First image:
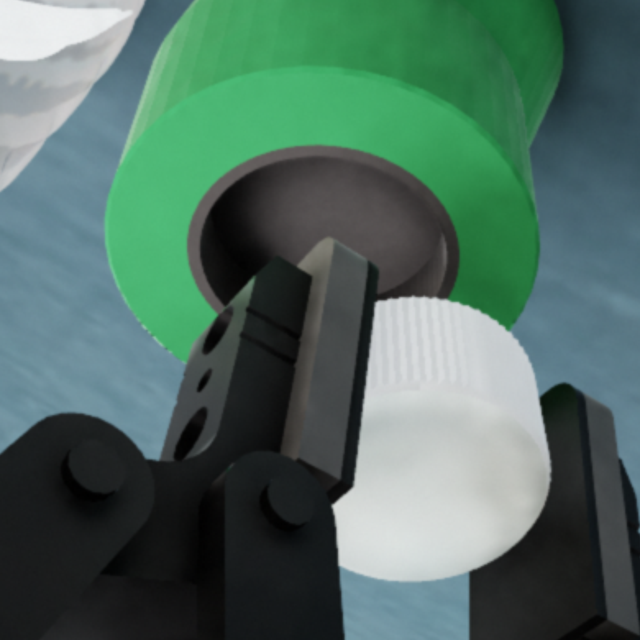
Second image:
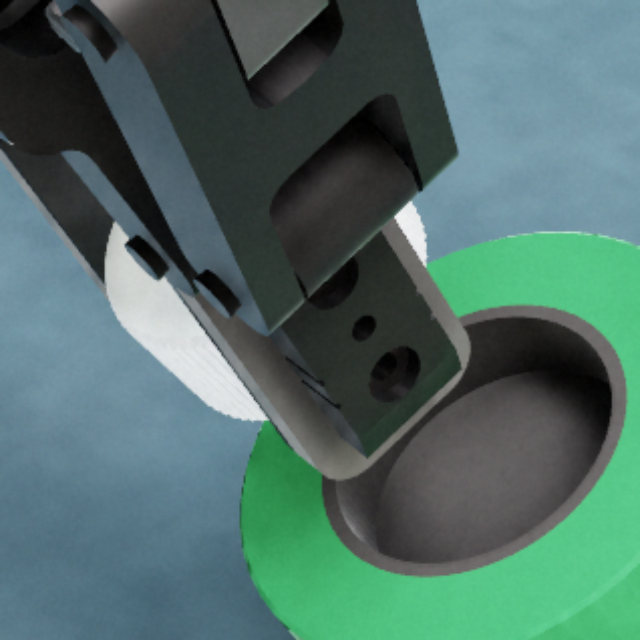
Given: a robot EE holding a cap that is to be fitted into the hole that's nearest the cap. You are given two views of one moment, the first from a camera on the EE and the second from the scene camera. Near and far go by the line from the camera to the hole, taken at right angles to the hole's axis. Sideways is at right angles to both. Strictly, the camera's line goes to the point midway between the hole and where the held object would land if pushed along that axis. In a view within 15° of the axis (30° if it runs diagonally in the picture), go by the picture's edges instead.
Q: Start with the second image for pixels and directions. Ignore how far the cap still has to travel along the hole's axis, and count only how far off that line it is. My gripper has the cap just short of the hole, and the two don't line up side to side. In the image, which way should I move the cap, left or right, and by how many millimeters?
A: Right, 5.6 mm
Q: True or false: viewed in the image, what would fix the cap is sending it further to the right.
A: True
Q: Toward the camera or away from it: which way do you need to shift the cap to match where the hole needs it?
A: Toward
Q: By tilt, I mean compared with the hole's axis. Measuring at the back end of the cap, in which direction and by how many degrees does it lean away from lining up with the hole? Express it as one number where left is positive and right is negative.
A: +6.2°
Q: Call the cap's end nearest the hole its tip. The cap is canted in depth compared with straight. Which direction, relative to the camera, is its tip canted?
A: Away from the camera
